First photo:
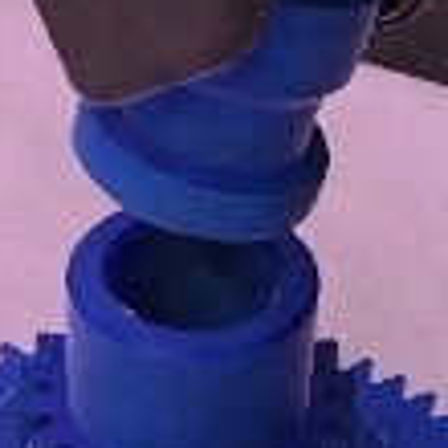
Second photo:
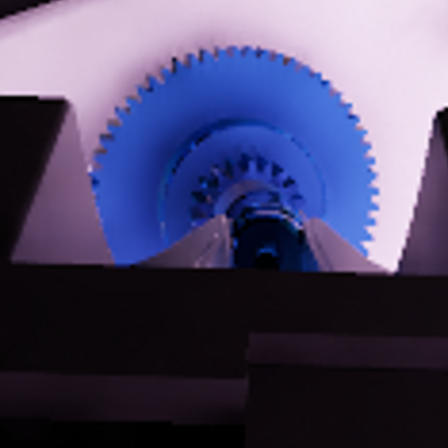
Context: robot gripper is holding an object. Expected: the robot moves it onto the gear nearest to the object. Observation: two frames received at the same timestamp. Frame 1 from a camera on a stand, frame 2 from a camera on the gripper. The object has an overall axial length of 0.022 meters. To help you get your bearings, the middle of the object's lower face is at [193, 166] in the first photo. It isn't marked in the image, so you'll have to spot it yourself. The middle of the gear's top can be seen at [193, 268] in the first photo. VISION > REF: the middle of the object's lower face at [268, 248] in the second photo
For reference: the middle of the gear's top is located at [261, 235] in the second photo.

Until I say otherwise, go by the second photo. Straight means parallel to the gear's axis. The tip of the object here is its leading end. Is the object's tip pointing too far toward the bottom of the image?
Yes

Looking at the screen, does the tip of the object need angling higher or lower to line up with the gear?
Higher

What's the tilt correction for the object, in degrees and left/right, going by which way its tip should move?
11.5° left

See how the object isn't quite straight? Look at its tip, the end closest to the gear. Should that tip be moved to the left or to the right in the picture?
Left

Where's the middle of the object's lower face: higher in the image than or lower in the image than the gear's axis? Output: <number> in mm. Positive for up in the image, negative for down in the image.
-0.5

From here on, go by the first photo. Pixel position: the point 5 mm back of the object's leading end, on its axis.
[217, 93]

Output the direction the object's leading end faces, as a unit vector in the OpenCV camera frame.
[-0.28, 0.77, 0.58]

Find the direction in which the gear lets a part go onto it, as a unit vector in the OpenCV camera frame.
[-0.04, 0.76, 0.65]

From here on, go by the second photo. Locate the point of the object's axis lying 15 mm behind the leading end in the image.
[266, 259]

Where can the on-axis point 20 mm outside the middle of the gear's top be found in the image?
[283, 265]

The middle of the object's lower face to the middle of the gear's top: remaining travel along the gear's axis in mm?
7.2 mm

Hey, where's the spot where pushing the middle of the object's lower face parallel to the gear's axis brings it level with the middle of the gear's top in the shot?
[260, 237]

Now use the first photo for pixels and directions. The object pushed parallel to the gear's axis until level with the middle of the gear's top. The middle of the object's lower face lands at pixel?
[189, 264]
